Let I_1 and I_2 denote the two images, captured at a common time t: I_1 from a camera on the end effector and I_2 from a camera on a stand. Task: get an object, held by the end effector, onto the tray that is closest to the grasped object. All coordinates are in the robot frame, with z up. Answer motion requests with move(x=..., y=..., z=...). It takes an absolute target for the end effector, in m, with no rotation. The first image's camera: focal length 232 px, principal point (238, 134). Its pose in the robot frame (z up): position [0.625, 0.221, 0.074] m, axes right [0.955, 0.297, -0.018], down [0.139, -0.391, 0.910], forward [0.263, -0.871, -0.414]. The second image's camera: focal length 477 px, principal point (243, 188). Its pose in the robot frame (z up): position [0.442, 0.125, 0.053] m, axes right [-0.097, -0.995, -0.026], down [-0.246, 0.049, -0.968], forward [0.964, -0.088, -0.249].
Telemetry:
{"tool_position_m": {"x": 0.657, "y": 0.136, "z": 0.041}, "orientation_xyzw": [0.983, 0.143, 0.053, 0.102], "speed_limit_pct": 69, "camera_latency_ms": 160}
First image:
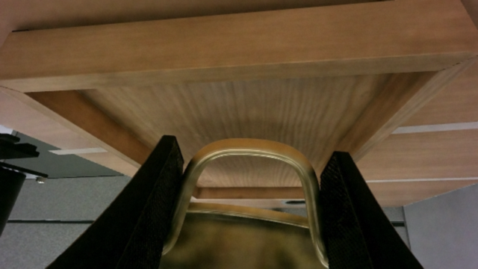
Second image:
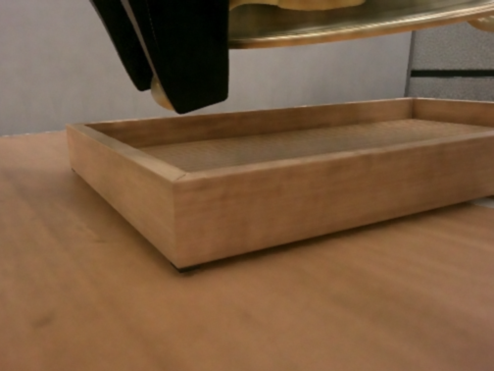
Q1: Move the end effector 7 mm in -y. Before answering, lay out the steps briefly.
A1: Now at {"x": 0.657, "y": 0.136, "z": 0.041}
Move by {"x": 0.000, "y": -0.007, "z": 0.000}
x: 0.657 + 0.000 = 0.657
y: 0.136 - 0.007 = 0.129
z: 0.041 + 0.000 = 0.041
Final answer: move(x=0.657, y=0.129, z=0.041)
